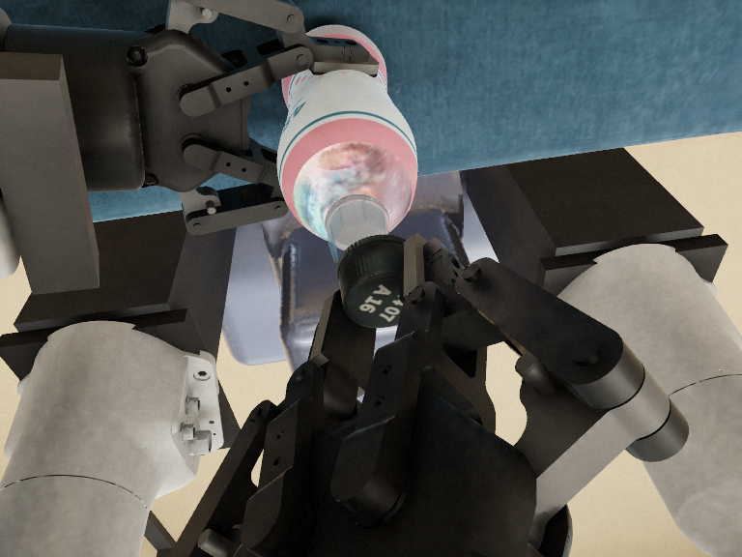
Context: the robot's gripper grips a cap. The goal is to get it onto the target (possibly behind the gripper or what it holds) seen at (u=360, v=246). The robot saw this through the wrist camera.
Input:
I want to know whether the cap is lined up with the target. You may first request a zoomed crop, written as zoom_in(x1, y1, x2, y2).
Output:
zoom_in(320, 170, 470, 320)
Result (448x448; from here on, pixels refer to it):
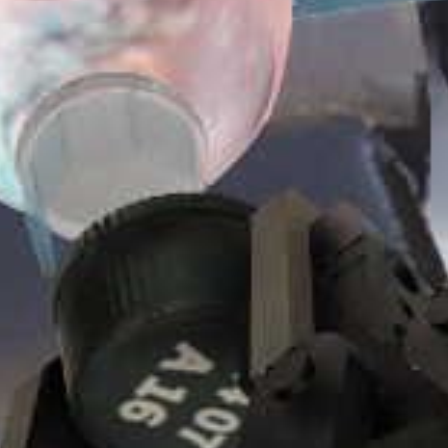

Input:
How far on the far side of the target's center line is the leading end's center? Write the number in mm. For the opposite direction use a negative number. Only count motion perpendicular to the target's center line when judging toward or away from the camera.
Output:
-0.4
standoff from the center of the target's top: 13.8 mm
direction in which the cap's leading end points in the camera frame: [-0.15, -0.72, 0.68]

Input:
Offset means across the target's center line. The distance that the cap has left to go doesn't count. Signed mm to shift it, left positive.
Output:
5.2 mm

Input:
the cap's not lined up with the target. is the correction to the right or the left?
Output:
to the left

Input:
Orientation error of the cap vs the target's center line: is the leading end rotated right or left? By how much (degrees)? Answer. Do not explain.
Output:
2 degrees left
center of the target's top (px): [123, 228]
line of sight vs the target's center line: 37 degrees
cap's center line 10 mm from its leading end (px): [187, 342]

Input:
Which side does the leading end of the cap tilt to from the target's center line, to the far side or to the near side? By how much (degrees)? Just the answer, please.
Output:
6 degrees to the near side

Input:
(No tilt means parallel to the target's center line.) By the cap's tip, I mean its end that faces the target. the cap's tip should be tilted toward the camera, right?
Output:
no
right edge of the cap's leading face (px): [296, 261]
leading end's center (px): [174, 284]
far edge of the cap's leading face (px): [186, 366]
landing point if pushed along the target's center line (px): [162, 219]
